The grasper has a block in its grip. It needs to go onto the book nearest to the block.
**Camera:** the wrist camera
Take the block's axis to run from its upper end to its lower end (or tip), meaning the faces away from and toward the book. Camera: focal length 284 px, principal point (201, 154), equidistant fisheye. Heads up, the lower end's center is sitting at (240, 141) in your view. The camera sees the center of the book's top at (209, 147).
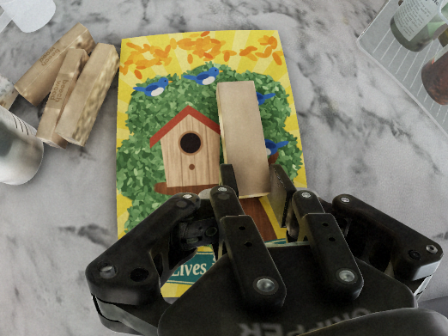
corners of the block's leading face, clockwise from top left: (215, 92), (249, 91), (266, 195), (228, 199)
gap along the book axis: 5 mm
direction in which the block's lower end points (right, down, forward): [-0.02, 0.28, 0.96]
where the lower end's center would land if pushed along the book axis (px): (239, 143)
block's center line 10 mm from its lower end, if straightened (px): (242, 137)
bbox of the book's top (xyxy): [121, 29, 316, 297]
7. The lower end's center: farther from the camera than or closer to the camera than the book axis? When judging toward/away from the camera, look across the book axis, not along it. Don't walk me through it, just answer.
farther
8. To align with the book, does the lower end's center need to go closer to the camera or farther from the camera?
closer
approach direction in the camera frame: [0.00, 0.25, 0.97]
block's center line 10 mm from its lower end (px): (242, 136)
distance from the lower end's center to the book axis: 20 mm
